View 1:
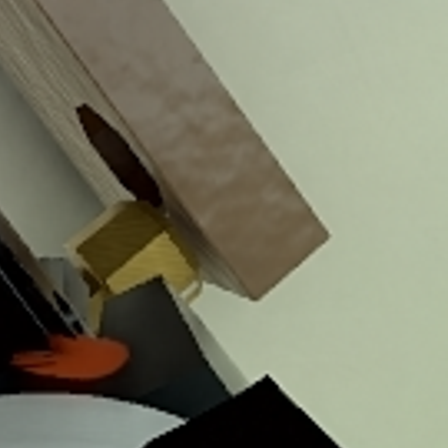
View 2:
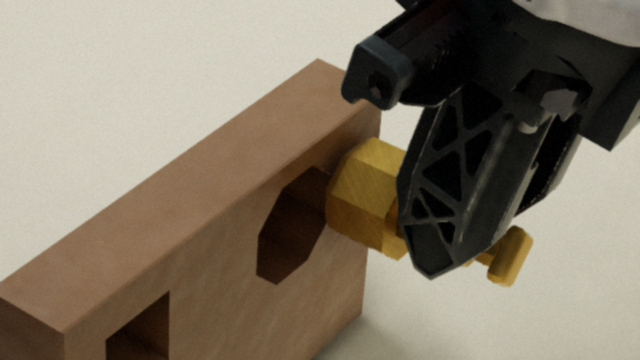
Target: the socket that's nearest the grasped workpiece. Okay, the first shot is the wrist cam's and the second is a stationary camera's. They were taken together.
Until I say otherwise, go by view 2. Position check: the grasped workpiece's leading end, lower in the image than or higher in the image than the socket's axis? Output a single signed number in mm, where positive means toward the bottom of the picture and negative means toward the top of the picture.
-16.1
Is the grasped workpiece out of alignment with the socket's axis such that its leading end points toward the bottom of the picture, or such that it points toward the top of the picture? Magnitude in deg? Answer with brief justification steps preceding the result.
Leading end at (350, 182)
50 mm back along its center line: (514, 258)
If it were straight, that would be at (513, 263)
The difference has a component of 4.1 px toward the top of the picture
At about 4.03 px/mm, that's 4.1 / 4.03 = 1.0 mm
Its rear end leans asin(1.0 / 50) = 1° that way, so its leading end points toward the bottom of the picture
So: down, 1 degree
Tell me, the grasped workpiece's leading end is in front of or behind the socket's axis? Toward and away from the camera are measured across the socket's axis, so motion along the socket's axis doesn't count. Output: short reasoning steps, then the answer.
View 2: leading end at (350, 182), socket at (295, 225)
View 1: leading end at (168, 238), socket at (119, 160)
Let g be the gap along the axis, d the offset away from view 2's camera, and s the offset downward in view 2
s ≈ -16.1 mm
In view 2 it looks 7.7 mm out along the axis: 0.9 g + 0.44 d + 0.01 s = 7.7
In view 1 it looks 20.8 mm across the axis (down is positive): 0.61 d - 0.79 s = 20.8
Solving: g = 2.3 mm, d = 13.2 mm
So: behind
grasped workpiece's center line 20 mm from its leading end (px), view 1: (101, 293)
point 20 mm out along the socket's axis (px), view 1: (52, 214)
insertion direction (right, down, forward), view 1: [0.78, -0.60, 0.18]
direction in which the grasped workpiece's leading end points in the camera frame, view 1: [0.78, -0.60, 0.21]
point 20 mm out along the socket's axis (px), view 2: (359, 258)
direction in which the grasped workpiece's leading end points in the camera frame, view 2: [-0.80, -0.38, 0.46]
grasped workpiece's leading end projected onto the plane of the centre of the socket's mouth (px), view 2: (343, 179)
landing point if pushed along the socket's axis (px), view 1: (175, 231)
